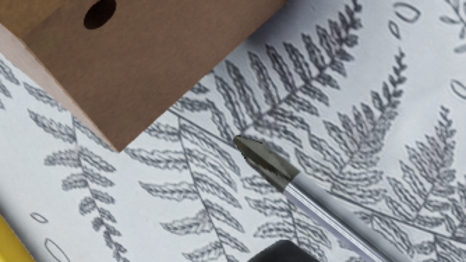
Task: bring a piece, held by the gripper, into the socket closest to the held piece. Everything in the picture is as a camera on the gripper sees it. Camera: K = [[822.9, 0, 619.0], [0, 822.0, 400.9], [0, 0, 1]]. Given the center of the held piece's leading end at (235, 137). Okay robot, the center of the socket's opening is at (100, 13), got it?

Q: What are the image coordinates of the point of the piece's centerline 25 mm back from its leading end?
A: (375, 250)
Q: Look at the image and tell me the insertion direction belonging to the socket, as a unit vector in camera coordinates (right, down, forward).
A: [-0.72, -0.66, -0.22]
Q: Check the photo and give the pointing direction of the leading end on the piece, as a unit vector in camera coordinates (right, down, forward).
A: [-0.74, -0.61, -0.28]
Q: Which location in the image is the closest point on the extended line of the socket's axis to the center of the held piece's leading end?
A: (236, 134)
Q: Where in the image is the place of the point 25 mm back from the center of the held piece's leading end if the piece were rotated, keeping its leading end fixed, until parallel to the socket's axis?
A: (368, 256)
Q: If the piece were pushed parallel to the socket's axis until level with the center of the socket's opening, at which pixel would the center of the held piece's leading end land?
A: (99, 17)
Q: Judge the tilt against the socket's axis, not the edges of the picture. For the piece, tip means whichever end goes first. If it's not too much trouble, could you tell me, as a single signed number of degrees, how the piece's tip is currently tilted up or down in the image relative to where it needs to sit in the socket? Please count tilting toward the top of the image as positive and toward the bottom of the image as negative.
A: -3°
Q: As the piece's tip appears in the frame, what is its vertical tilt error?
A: Tip tilted down
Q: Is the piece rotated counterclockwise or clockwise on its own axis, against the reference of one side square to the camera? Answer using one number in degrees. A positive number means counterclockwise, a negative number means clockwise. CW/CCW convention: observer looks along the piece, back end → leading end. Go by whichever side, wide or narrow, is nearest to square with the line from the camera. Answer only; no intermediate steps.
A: -10
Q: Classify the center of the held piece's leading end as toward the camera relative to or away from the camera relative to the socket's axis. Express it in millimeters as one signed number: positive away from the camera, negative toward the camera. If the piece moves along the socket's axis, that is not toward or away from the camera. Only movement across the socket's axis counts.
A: 0.5
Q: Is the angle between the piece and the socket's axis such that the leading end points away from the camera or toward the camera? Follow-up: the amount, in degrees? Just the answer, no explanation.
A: Toward, 3°
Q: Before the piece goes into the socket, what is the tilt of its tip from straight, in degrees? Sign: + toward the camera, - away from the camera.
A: +3°
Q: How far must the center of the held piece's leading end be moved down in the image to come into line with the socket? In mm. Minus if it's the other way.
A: -0.4
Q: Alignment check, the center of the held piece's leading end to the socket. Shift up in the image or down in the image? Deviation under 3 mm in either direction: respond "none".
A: none
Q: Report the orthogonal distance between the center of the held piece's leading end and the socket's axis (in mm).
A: 0.7 mm
